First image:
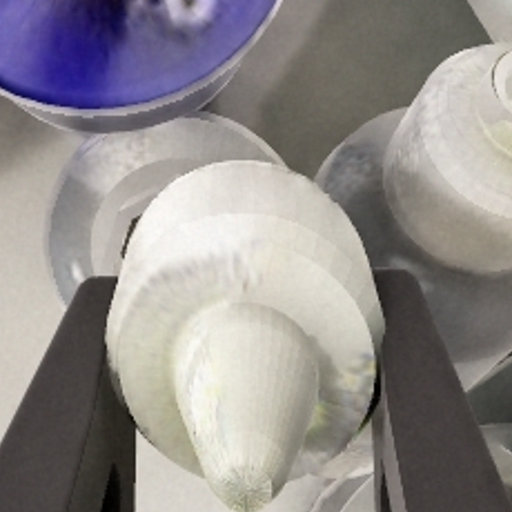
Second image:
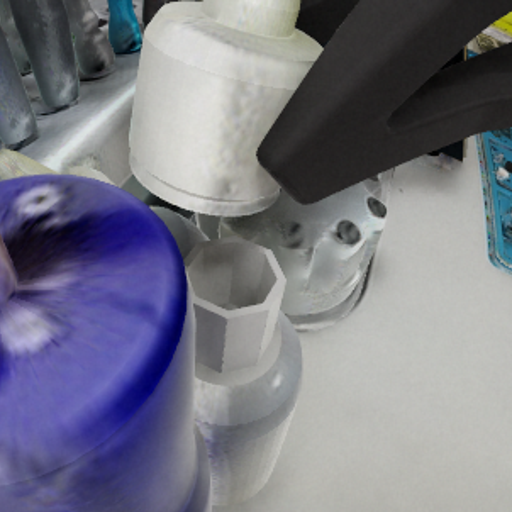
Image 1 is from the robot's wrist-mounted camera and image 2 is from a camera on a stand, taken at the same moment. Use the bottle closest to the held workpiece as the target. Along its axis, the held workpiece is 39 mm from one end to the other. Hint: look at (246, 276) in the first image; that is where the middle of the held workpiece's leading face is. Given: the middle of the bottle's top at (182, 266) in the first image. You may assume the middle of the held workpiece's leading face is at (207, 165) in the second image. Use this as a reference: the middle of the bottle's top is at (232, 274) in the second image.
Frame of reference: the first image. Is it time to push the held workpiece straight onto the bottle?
No. Swing the held workpiece's tail end 4 deg right and 12 deg toward the top of the picture, pivoting on its leading end. Move the held workpiece 6 mm left and 1 mm toward the bottom of the picture. Then push it straight on.

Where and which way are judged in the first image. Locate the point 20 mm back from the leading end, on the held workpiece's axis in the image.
(241, 361)

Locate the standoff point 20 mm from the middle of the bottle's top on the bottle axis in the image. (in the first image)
(182, 293)

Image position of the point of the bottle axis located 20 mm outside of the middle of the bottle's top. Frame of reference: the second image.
(241, 180)

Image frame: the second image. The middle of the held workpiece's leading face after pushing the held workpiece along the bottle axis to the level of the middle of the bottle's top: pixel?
(205, 255)

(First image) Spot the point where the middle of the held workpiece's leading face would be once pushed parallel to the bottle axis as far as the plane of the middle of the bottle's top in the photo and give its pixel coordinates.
(237, 253)

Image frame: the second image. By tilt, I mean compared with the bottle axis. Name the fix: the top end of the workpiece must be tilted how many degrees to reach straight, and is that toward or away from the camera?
4 degrees toward the camera

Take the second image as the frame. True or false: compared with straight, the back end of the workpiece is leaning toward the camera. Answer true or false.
false
